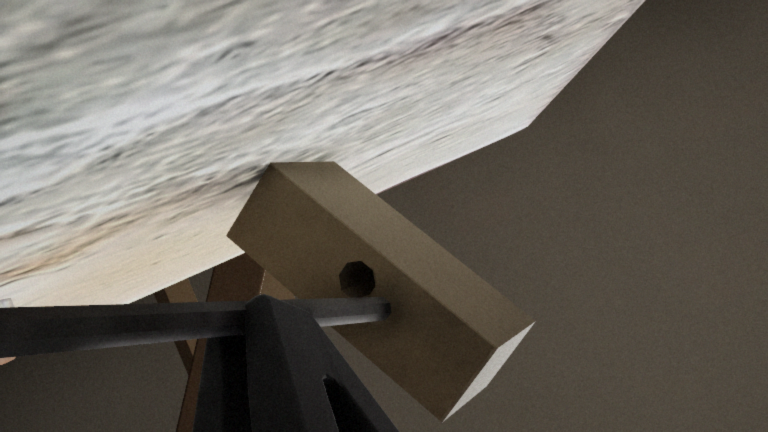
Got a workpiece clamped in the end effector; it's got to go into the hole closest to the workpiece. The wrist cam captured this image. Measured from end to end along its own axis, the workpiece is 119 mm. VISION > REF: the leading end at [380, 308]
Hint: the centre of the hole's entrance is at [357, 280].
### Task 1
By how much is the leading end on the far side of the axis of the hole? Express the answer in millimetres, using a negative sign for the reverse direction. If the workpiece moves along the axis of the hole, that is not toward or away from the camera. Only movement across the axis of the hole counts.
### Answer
-4.2
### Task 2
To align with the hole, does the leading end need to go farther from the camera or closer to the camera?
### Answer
farther
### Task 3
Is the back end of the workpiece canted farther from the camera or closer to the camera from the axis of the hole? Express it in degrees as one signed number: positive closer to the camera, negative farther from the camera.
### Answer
5
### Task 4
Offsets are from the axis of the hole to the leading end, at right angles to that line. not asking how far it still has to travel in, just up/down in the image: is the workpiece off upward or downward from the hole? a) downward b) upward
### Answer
a
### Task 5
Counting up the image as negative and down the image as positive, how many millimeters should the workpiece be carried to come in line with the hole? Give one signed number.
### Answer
-7.4 mm
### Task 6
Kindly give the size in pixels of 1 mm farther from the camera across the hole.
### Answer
4.1
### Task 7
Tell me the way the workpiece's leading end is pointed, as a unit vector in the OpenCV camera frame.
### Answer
[0.35, 0.07, 0.93]
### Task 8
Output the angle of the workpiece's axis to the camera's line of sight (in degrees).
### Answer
21°
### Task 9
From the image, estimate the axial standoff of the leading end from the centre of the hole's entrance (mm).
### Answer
2.1 mm
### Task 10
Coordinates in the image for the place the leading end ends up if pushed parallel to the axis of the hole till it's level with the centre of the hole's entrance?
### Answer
[384, 307]
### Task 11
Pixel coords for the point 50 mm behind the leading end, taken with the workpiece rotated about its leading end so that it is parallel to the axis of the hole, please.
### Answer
[257, 358]
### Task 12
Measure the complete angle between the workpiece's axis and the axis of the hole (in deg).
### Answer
8°
